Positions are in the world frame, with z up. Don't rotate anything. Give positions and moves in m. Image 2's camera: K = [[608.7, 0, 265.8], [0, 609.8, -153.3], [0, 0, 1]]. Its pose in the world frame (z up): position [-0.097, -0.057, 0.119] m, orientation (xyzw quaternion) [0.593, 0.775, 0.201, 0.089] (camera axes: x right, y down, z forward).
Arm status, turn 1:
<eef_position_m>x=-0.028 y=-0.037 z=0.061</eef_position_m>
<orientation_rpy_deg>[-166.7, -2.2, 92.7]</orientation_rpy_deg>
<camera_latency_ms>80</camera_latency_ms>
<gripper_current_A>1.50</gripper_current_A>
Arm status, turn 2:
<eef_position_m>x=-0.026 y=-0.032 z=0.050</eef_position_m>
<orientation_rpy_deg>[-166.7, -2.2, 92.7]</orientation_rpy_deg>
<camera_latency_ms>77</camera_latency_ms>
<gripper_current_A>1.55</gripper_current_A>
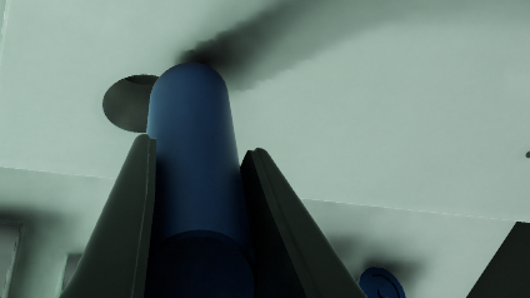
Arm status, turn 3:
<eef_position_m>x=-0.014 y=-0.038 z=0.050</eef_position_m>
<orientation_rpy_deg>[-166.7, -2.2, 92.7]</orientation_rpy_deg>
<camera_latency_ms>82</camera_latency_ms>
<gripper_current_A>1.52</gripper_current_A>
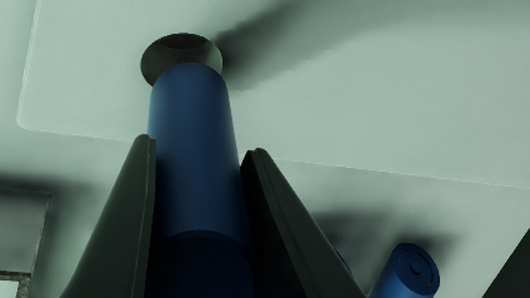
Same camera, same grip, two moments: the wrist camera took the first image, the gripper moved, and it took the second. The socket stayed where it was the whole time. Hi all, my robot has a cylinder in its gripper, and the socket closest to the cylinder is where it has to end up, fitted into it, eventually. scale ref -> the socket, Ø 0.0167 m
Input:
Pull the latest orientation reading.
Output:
[-166.7, -2.2, 92.7]

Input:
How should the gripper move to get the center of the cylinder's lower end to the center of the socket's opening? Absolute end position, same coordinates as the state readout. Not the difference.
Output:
x=-0.018 y=-0.041 z=0.045
